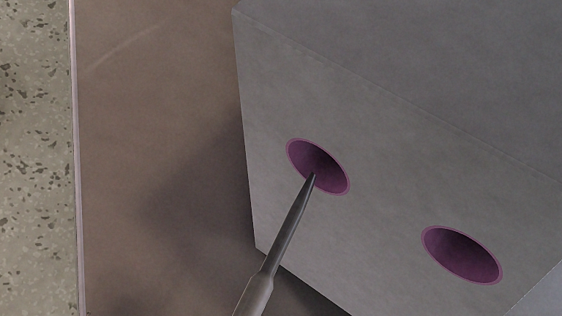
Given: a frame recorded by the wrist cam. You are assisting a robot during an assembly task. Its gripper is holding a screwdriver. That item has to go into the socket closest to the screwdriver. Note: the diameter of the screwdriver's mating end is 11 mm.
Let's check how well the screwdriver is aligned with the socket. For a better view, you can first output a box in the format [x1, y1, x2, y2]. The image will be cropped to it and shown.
[130, 36, 410, 316]
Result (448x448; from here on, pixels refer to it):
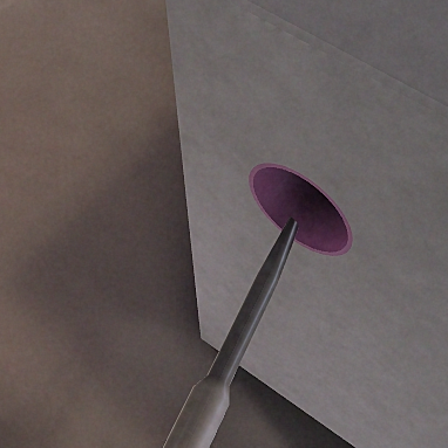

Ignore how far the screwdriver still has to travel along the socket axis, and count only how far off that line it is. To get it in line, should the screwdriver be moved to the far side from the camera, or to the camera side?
To the far side from the camera, 1.6 mm.

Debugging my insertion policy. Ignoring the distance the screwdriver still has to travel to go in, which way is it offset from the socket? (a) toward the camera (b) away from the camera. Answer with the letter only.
a

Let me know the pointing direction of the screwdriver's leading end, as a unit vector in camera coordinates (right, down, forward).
[0.41, -0.78, 0.47]

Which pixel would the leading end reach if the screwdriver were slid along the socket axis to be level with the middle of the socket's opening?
[306, 207]

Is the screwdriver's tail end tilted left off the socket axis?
no

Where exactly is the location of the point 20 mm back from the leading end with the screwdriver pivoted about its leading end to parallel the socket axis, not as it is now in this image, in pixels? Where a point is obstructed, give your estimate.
[165, 373]

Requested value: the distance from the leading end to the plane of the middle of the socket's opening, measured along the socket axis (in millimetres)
2.1 mm

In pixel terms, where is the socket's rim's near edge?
[317, 189]

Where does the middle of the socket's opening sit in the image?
[299, 210]

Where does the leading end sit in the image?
[294, 221]
